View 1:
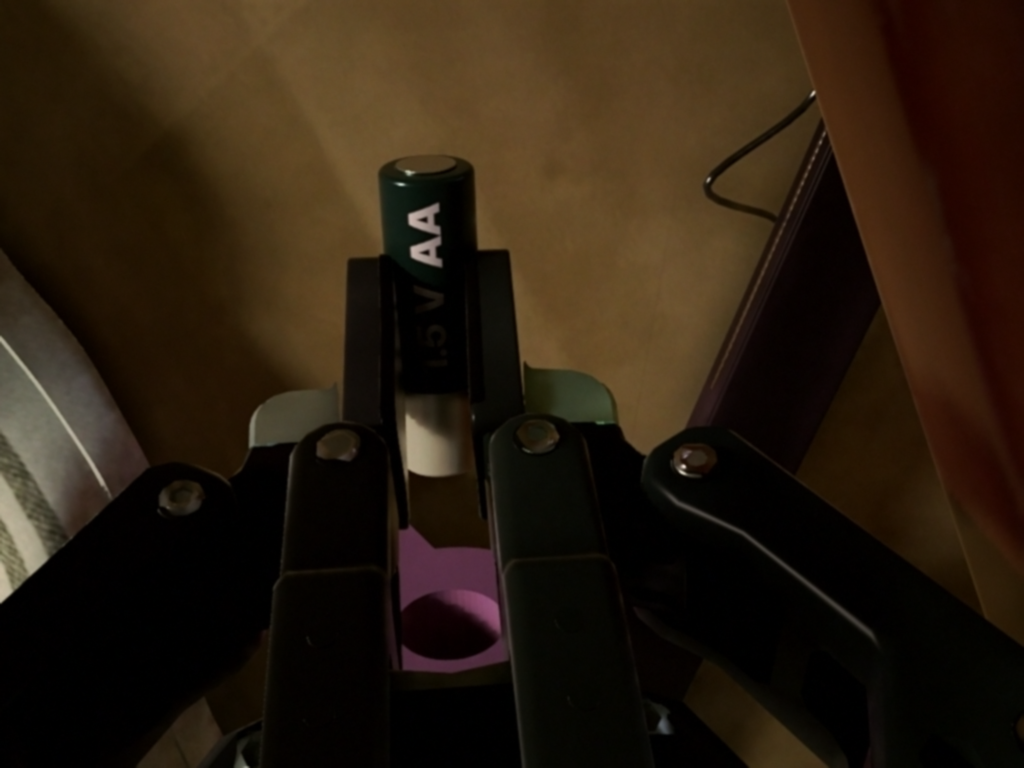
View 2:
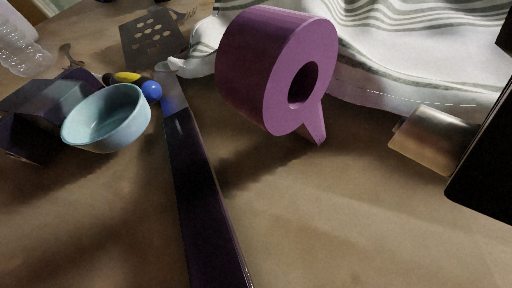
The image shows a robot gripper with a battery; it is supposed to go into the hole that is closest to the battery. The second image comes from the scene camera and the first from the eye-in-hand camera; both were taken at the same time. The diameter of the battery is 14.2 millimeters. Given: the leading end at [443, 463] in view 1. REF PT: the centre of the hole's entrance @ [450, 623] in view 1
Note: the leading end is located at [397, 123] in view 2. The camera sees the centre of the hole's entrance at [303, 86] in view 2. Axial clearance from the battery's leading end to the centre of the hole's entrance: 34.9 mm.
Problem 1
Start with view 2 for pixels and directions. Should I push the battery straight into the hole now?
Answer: Yes. It's lined up and straight, so slide it straight in.
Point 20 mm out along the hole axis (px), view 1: [445, 531]
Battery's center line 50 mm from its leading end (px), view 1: [425, 166]
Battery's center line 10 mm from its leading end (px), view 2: [436, 141]
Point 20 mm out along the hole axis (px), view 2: [349, 107]
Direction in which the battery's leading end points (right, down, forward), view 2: [-0.68, -0.54, 0.50]
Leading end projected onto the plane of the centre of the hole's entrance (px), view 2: [303, 82]
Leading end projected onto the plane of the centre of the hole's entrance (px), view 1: [452, 630]
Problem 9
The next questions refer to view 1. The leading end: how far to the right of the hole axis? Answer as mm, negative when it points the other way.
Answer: +0.3
